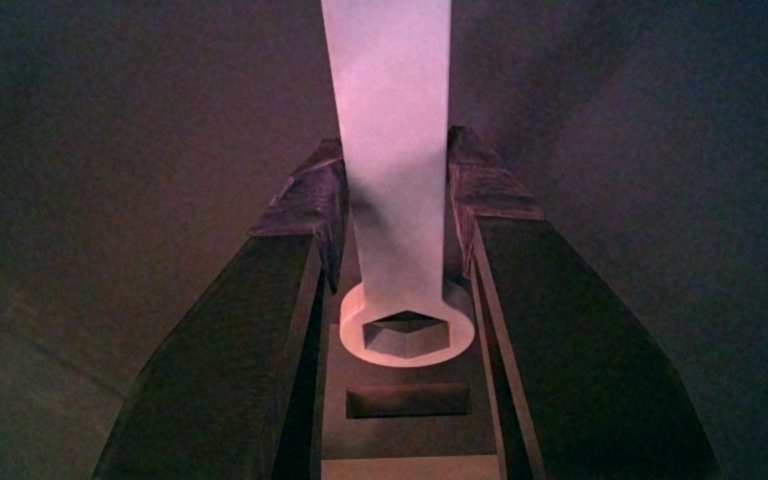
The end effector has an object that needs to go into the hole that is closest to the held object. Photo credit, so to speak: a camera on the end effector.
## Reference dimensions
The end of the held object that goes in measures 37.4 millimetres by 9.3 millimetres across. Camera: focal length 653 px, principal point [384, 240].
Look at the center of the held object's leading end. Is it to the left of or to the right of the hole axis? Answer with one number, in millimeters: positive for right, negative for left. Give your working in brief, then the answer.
Leading end at [408, 353], hole at [408, 400]
Gap along the axis ≈ 12.1 mm
Pushed straight in, it lands at [409, 371]
Its miss has a component of 3.0 px right
Scale that way ≈ 3.18 px/mm
Offset = 3.0 / 3.18 = 0.9 mm
So: 0.9

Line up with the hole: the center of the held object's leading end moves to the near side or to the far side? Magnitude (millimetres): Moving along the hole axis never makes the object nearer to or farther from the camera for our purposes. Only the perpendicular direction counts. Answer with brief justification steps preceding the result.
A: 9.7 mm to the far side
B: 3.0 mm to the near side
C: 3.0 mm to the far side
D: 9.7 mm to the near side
Leading end at [408, 353], hole at [408, 400]
Gap along the axis ≈ 12.1 mm
Pushed straight in, it lands at [409, 371]
Its miss has a component of 28.8 px to the far side
Scale that way ≈ 2.96 px/mm
Offset = 28.8 / 2.96 = 9.7 mm
So: D
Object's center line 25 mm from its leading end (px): [406, 310]
